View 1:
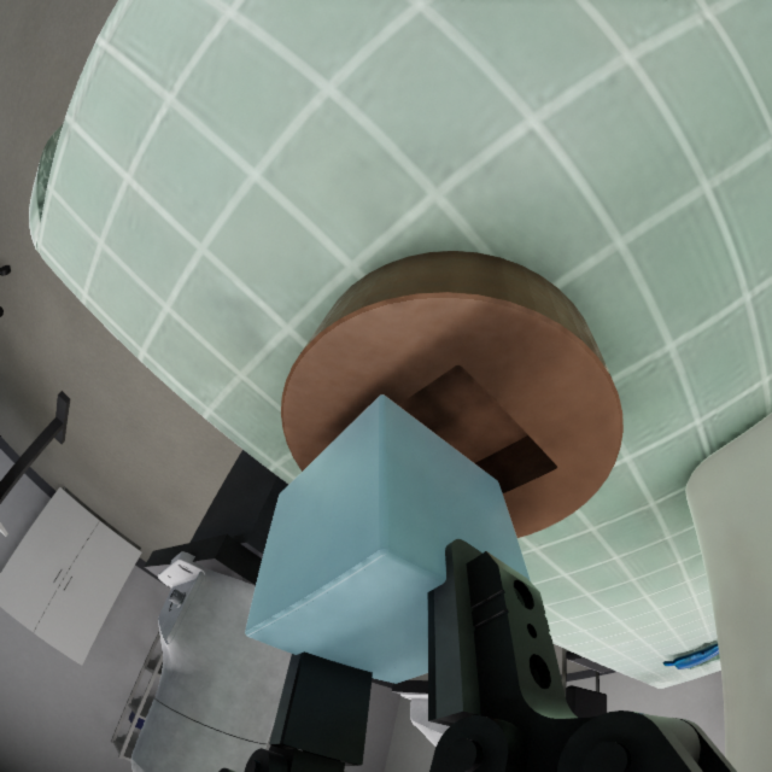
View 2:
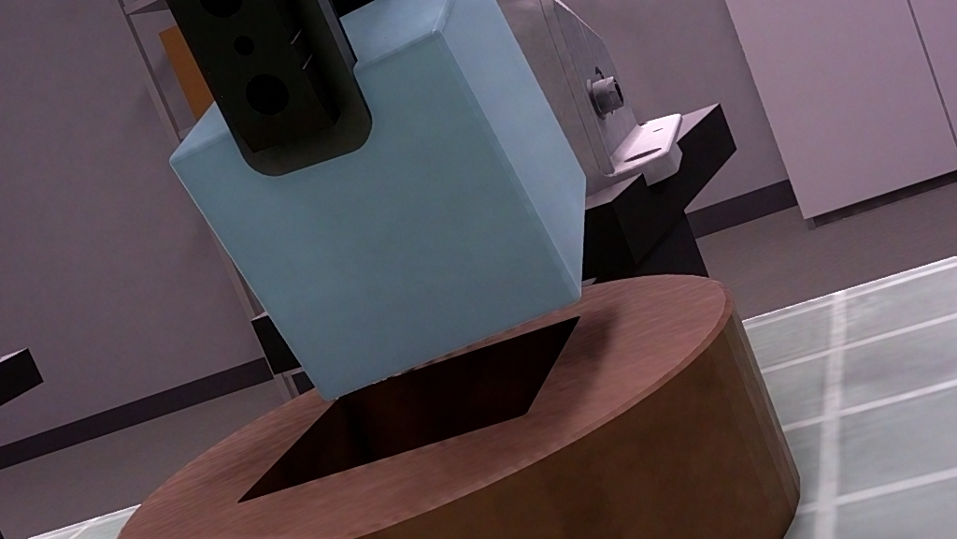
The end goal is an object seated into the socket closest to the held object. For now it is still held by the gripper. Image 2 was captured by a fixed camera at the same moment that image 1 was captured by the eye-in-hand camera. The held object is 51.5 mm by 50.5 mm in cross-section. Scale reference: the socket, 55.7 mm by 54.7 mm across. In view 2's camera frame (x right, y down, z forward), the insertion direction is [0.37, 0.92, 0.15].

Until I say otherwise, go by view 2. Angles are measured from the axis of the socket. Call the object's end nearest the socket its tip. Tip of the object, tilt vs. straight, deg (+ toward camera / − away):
-13°
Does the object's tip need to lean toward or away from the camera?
It needs to lean toward the camera.
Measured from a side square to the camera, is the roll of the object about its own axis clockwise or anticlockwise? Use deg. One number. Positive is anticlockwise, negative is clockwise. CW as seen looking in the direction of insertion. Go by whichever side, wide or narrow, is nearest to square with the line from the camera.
-19
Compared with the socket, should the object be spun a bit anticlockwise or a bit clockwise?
clockwise
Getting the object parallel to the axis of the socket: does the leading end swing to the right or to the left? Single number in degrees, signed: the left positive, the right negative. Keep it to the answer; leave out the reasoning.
+7
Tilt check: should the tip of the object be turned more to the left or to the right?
left
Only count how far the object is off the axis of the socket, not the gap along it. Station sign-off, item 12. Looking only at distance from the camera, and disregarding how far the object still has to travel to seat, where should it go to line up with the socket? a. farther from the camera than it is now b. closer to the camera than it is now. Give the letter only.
b
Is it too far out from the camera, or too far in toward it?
Too far out from the camera, 7 mm.
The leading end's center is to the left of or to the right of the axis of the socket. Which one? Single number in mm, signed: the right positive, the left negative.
+16
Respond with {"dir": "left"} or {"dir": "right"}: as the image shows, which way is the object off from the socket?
{"dir": "right"}
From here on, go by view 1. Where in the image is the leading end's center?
(387, 490)
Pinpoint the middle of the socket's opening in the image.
(447, 458)
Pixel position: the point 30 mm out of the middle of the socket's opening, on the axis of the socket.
(438, 533)
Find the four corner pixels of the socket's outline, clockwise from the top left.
(337, 446), (458, 363), (558, 467), (439, 520)
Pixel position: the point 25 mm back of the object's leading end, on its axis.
(389, 552)
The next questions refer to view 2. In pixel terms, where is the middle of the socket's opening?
(421, 402)
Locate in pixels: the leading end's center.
(464, 284)
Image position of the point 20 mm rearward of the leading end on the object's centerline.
(414, 196)
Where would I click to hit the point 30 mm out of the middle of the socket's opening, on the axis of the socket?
(358, 253)
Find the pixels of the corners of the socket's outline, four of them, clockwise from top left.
(342, 393), (581, 315), (525, 414), (234, 504)
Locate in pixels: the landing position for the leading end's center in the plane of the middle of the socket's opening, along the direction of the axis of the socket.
(495, 361)
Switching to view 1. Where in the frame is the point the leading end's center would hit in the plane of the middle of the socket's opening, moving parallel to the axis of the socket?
(396, 453)
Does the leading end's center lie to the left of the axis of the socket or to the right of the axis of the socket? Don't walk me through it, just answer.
Left
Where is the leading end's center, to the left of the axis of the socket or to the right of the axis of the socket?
Left
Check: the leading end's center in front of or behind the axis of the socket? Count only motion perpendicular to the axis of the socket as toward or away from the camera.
Behind
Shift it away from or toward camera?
Toward
